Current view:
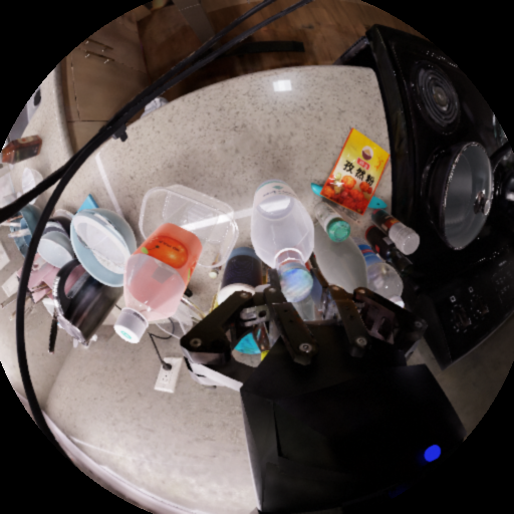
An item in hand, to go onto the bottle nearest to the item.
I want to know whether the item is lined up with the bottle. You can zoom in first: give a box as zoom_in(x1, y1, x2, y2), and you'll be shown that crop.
zoom_in(250, 230, 360, 340)
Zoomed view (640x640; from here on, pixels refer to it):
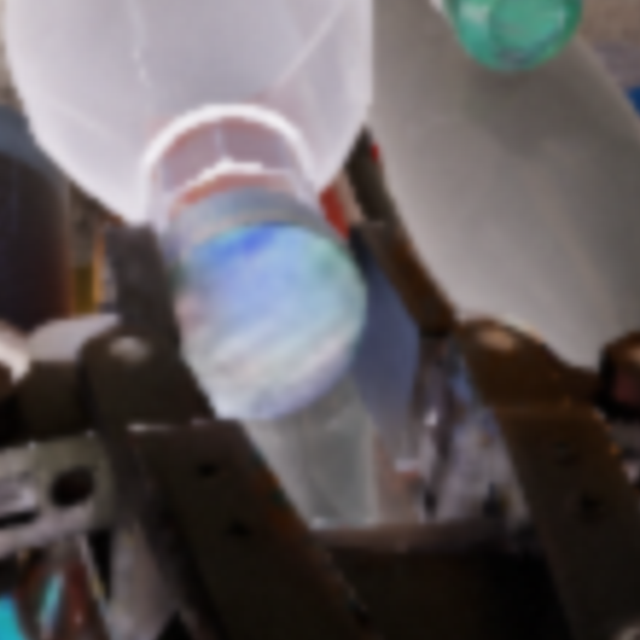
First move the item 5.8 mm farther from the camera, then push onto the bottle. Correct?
No. That move goes the wrong way. Tilt the item's back end 4.6 degrees left and 14.5 degrees farther from the camera, pivoting on its leading end. Shift the item 5.8 mm closer to the camera. Then slide it straight on.
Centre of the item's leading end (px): (245, 286)
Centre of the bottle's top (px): (237, 233)
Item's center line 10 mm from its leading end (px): (257, 313)
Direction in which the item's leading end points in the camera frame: [0.00, -0.30, 0.95]
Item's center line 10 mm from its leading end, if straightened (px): (254, 328)
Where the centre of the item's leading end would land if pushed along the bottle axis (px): (241, 262)
